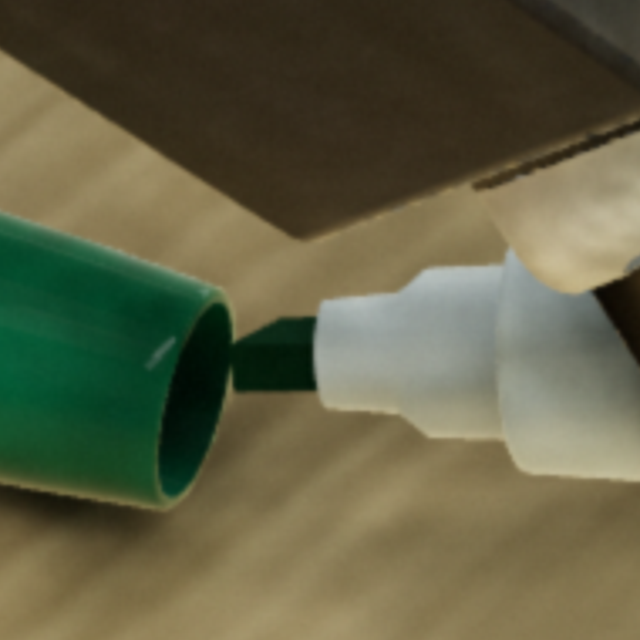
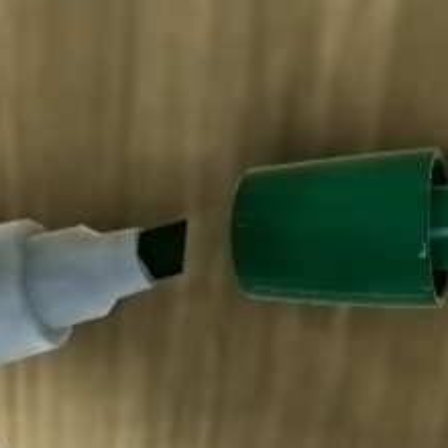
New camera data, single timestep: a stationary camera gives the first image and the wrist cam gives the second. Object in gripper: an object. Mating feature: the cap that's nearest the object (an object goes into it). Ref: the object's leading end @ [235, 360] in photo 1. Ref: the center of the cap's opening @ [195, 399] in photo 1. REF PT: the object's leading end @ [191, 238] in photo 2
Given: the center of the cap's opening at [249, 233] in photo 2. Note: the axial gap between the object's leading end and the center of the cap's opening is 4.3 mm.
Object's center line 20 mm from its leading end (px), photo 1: [530, 357]
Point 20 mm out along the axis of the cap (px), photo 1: [472, 472]
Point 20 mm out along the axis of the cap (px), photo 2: [97, 234]
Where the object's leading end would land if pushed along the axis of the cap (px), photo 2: [227, 237]
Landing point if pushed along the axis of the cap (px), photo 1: [175, 344]
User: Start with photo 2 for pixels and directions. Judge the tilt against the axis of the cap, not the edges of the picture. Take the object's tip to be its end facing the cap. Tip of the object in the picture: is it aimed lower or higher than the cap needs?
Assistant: higher
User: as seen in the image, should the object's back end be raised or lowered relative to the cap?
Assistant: it should be raised.
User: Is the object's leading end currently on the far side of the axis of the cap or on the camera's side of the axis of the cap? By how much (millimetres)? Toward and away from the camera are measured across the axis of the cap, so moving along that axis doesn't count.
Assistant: Camera's side, 9 mm
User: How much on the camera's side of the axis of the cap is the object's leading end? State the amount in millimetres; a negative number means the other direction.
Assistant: 9
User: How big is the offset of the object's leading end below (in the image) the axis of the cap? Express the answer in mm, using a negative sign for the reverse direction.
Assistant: 0
